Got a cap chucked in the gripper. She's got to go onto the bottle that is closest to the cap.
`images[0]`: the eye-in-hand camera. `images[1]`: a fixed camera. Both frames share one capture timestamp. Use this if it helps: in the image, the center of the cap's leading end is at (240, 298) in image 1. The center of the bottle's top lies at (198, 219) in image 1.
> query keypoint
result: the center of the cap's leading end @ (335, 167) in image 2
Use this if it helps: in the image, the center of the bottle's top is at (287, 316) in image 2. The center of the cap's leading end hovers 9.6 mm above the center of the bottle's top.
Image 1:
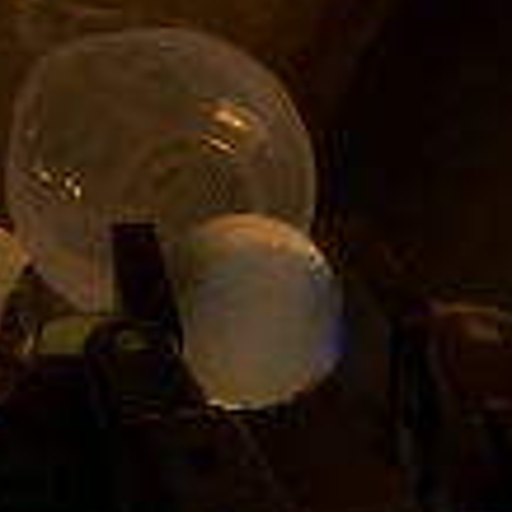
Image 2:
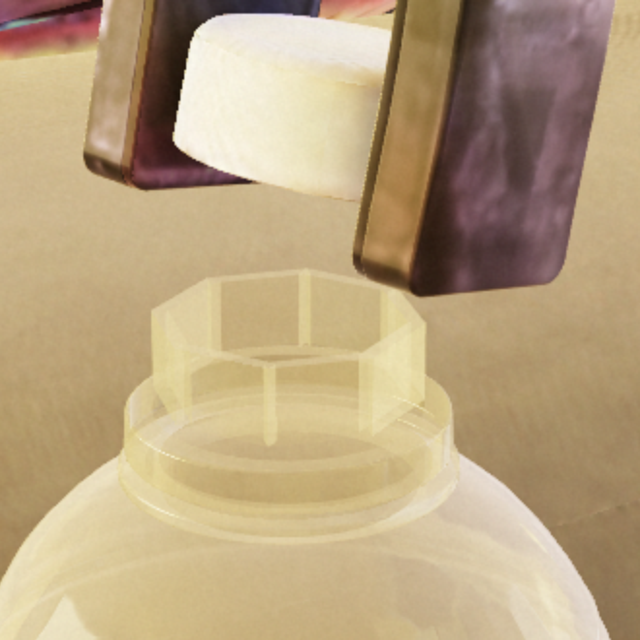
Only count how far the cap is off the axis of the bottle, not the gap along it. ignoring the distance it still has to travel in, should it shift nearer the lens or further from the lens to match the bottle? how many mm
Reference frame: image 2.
nearer the lens, 11 mm
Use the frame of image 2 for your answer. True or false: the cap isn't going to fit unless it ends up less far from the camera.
True
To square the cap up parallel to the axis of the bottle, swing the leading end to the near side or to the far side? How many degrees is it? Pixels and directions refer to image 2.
Far side, 8.0°
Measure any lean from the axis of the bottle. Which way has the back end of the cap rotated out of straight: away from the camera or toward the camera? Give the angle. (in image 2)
Away from the camera, 8.0°
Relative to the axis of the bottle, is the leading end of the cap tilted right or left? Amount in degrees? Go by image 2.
Left, 9.8°
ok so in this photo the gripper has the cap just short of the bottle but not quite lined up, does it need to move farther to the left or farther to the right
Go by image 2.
farther to the left
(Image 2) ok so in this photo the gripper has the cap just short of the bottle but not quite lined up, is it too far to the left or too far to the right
too far to the right
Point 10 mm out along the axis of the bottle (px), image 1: (209, 230)
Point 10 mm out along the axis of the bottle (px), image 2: (286, 207)
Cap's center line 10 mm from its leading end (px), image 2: (355, 56)
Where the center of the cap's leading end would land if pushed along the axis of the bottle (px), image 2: (335, 270)
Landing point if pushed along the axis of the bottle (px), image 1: (228, 283)
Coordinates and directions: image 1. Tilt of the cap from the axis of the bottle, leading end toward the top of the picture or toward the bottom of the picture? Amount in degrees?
Up, 12.6°
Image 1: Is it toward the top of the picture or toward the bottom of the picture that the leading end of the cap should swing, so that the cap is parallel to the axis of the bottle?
Down
